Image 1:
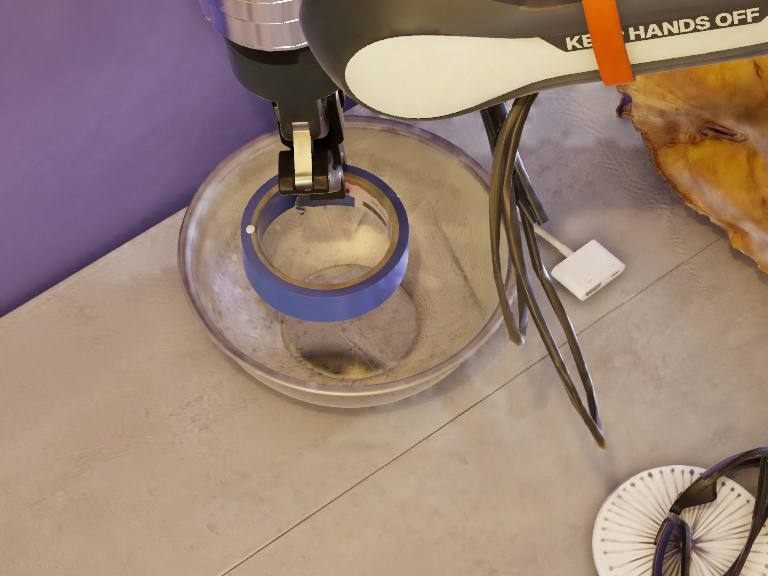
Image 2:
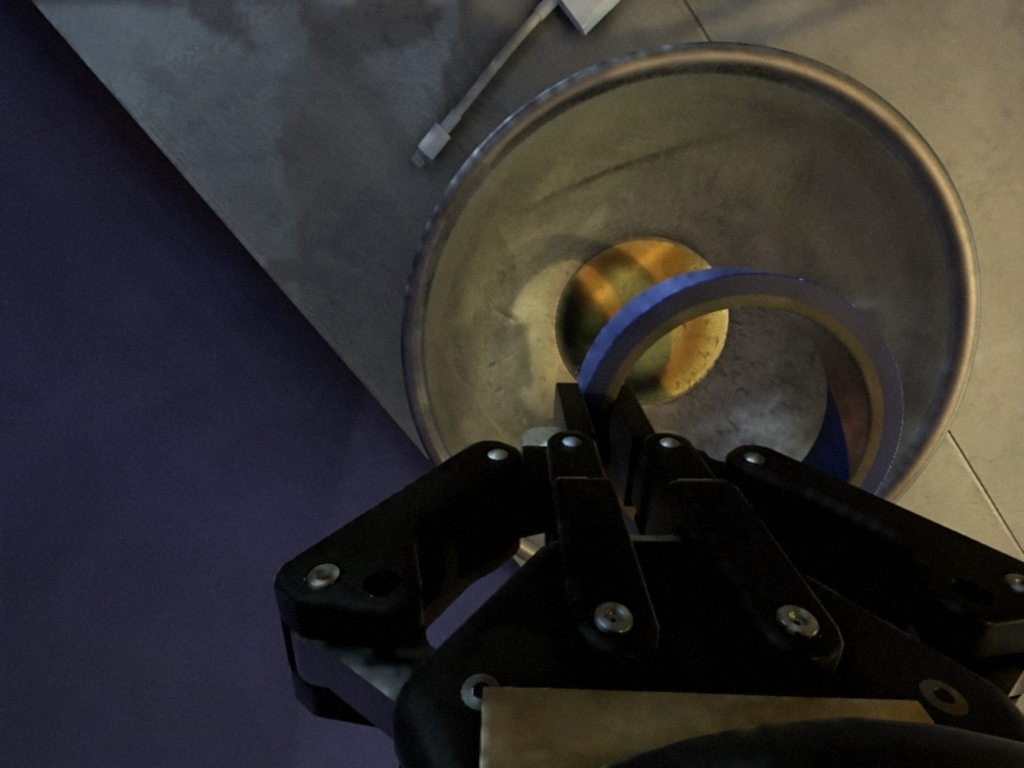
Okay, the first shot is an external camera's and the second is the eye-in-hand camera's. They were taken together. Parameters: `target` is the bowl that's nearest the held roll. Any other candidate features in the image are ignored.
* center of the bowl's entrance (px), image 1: [349, 248]
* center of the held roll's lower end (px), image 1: [325, 253]
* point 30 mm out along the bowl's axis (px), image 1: [349, 217]
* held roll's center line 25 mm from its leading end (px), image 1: [324, 227]
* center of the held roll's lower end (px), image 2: [712, 408]
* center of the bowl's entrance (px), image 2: [679, 362]
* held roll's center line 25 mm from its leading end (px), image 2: [738, 435]
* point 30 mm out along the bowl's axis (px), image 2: [704, 386]
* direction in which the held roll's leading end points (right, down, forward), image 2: [0.05, -0.28, 0.96]
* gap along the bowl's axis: 8.7 mm
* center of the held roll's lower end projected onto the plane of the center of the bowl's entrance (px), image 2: [704, 400]
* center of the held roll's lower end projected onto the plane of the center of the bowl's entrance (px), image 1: [325, 262]
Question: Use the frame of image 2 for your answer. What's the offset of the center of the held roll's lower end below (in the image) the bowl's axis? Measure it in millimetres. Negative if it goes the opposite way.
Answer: 13.9
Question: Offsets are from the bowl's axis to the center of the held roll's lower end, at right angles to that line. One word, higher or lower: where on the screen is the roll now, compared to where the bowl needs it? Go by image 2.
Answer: lower
